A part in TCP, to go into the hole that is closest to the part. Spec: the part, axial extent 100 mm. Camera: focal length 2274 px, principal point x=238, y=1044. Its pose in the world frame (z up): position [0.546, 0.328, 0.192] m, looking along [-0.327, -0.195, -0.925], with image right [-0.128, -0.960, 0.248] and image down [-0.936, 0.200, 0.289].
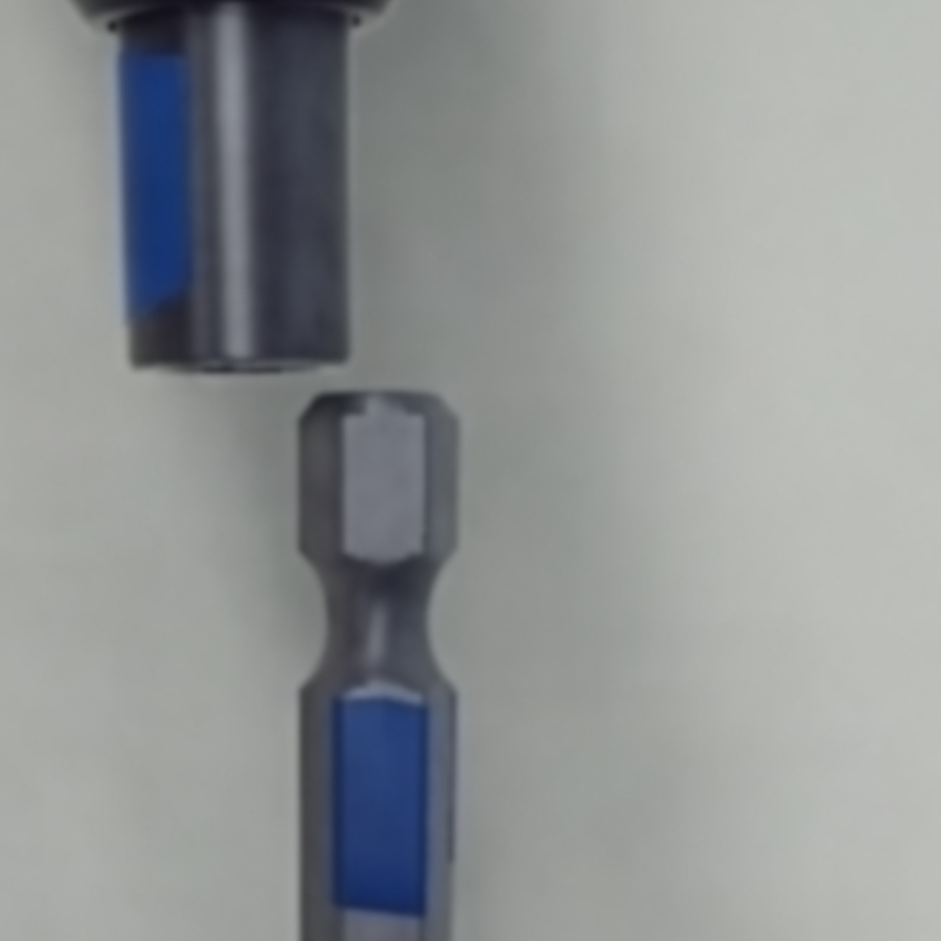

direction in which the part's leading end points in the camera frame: [-0.01, -0.97, -0.24]

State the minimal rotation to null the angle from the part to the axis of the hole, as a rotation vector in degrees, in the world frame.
[0, -1, 1]

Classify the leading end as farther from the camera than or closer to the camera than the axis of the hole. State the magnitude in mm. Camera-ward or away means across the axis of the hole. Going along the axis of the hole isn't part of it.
Can't tell exactly from this view: somewhere between 8 mm closer and 6 mm farther. A closer look or another angle would help.

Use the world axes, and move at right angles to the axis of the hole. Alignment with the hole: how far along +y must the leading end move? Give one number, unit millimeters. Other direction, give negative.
+5
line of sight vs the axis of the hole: 89°
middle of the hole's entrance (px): x=240, y=370
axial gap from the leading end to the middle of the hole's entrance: 1 mm

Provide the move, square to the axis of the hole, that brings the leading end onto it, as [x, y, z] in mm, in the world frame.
[0.4, 4.7, -5.4]
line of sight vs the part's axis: 88°
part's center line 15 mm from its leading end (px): x=376, y=739
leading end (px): x=378, y=392
